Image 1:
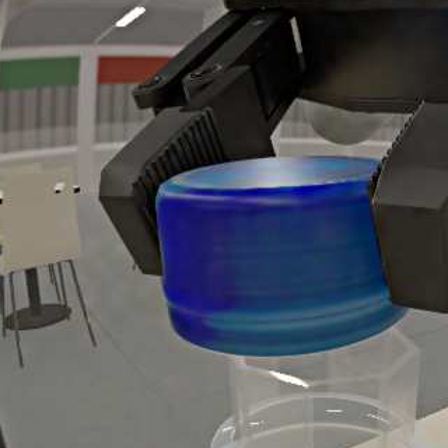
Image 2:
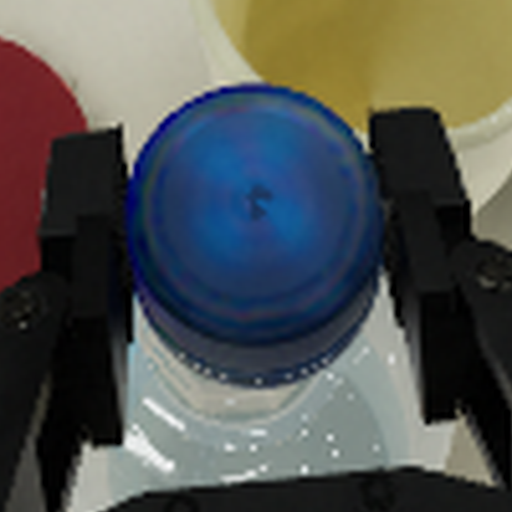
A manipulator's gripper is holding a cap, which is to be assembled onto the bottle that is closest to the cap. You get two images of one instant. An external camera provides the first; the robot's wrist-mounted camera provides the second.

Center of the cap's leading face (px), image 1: (290, 302)
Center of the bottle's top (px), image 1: (321, 344)
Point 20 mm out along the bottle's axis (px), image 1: (326, 192)
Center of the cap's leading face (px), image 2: (255, 254)
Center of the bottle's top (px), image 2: (231, 287)
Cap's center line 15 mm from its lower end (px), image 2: (253, 207)
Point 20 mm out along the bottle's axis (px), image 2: (224, 246)
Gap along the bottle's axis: 5.9 mm
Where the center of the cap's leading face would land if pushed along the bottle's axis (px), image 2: (256, 266)
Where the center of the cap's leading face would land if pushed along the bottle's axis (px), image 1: (290, 345)

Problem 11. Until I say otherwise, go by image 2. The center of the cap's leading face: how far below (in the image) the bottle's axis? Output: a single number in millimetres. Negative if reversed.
-2.5

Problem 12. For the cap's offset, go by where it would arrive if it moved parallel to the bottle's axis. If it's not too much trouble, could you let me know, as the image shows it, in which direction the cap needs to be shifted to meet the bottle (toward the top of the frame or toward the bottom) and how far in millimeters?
Toward the bottom of the frame, 2.5 mm

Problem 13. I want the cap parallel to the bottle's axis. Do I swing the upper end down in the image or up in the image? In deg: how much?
Down, 6°

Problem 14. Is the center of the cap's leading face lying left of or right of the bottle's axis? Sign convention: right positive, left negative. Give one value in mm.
3.3

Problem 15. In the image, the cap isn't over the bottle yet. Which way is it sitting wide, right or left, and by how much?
Right, 3.3 mm

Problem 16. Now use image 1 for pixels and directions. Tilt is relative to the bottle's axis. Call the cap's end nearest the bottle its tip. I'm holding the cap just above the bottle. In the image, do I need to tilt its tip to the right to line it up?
No

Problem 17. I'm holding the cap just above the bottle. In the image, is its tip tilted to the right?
Yes
